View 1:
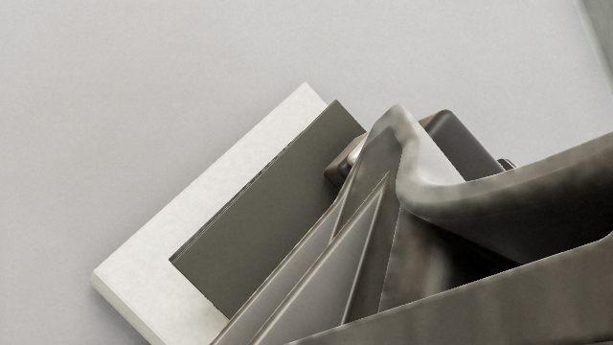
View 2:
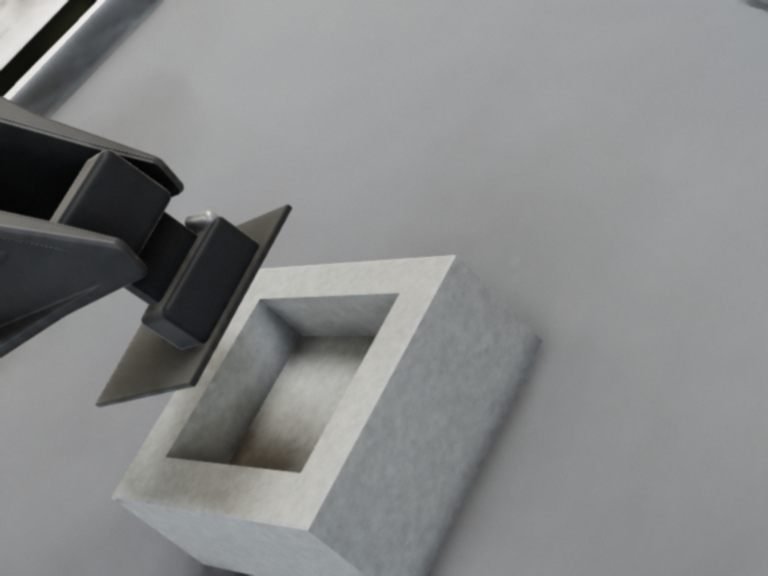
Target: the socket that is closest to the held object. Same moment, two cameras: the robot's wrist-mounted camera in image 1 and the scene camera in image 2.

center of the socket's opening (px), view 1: (300, 249)
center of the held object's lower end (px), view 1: (325, 246)
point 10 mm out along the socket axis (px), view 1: (310, 245)
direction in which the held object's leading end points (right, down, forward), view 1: [-0.29, 0.13, 0.95]
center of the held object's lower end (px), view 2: (192, 311)
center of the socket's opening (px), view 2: (278, 378)
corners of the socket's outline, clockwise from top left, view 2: (259, 299), (399, 293), (300, 473), (165, 457)
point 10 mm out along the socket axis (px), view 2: (255, 359)
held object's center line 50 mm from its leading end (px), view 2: (51, 215)
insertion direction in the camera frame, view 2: [0.64, 0.60, 0.49]
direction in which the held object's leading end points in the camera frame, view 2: [0.75, 0.55, 0.37]
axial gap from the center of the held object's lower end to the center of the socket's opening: 33.2 mm
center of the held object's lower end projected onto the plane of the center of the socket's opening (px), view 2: (268, 375)
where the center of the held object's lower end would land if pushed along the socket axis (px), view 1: (288, 259)

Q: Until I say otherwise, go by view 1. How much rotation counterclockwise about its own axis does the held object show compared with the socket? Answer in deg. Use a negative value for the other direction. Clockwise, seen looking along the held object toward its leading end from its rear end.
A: +2

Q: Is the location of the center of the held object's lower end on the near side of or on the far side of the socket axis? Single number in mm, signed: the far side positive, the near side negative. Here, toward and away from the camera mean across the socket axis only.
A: -5.7

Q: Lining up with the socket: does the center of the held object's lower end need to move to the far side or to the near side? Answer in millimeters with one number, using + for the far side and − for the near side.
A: +5.7

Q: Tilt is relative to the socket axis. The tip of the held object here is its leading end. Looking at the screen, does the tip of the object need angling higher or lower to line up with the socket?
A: Lower

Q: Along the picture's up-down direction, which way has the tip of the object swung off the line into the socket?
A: Upward

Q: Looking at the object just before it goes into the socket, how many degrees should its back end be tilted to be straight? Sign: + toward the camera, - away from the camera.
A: -8°

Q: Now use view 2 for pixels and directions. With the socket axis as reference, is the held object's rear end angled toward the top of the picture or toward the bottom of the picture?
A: down

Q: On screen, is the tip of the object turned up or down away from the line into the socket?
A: up
